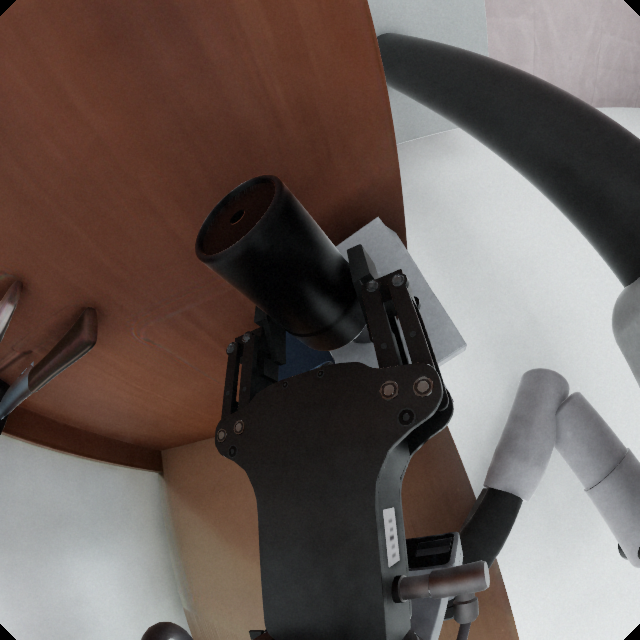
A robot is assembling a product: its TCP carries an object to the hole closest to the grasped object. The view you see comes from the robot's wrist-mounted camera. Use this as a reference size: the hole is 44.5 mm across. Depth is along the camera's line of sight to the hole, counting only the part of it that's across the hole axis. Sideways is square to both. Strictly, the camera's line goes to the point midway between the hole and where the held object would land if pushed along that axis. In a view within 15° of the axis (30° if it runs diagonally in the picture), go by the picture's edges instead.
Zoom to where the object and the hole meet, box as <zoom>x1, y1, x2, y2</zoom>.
<zoom>210, 180, 480, 450</zoom>
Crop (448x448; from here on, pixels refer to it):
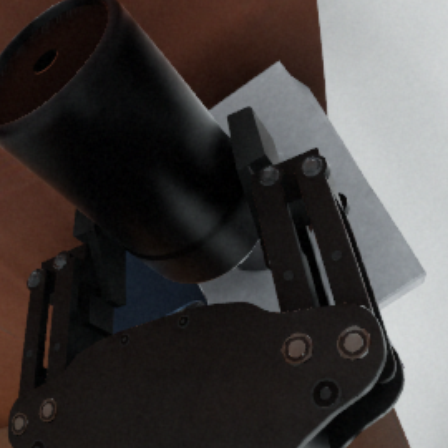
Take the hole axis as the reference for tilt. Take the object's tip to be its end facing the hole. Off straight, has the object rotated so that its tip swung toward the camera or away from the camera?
Toward the camera
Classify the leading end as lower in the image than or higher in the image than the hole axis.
Lower
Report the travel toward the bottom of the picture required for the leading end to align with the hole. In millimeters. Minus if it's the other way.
-11.6
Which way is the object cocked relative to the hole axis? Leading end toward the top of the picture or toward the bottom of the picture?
Down
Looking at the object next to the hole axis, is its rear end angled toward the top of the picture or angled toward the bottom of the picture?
Up
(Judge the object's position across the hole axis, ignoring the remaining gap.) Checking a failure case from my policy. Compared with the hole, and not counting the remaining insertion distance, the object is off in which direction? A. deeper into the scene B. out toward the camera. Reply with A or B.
A
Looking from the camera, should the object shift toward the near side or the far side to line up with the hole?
Near side
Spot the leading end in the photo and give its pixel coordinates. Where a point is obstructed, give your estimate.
(203, 218)
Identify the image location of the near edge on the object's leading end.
(255, 248)
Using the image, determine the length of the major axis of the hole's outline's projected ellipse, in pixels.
125
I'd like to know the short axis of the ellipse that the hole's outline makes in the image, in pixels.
116
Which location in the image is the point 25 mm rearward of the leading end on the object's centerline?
(161, 176)
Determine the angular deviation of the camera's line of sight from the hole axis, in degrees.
21.7
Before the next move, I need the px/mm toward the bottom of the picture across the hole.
2.8
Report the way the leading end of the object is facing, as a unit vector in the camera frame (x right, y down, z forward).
[0.48, 0.43, 0.76]
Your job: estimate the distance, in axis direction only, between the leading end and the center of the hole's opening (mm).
27.2
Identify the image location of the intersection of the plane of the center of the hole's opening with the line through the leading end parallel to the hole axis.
(233, 233)
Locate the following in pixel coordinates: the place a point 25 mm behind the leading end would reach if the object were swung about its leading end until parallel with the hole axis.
(165, 200)
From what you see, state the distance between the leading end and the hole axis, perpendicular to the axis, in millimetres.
11.8
